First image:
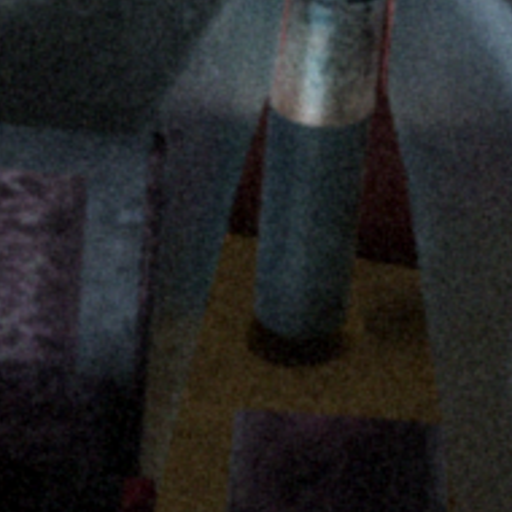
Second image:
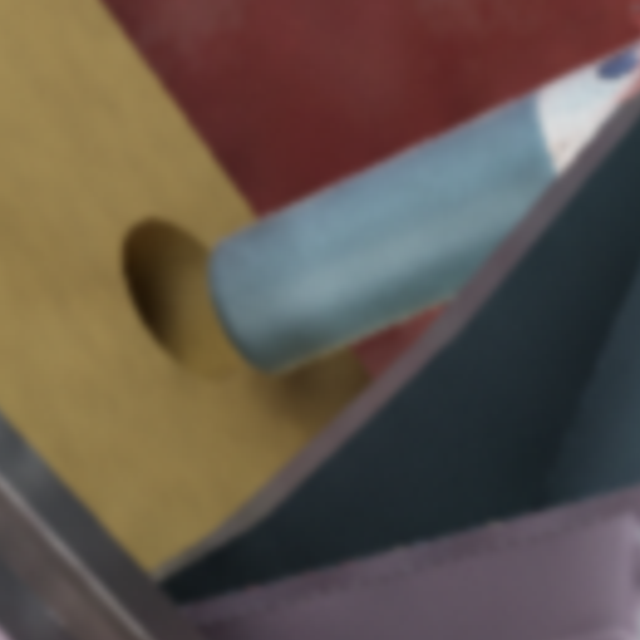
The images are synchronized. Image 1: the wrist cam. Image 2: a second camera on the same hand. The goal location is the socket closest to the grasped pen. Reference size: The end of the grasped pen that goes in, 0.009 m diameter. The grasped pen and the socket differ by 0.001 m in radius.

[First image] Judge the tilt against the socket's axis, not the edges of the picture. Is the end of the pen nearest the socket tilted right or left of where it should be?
left
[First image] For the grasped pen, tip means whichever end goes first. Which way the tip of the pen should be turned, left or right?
It should be turned to the right.
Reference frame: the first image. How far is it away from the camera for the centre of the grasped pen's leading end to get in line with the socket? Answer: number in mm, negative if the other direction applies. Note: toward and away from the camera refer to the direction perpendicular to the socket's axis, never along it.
4.0
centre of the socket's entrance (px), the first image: [304, 331]
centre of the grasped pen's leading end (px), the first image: [300, 316]
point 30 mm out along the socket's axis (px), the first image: [269, 49]
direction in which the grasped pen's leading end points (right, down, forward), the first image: [-0.10, 0.89, 0.45]
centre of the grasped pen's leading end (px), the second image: [240, 310]
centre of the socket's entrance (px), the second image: [187, 299]
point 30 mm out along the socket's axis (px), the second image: [577, 45]
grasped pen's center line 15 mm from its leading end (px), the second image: [464, 209]
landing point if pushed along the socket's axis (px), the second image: [183, 347]
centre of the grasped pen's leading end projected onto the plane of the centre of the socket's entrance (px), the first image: [305, 356]
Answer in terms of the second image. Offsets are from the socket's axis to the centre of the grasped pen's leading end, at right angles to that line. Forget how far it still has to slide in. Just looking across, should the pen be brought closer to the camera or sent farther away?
farther away
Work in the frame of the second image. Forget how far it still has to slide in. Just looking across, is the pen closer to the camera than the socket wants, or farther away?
closer
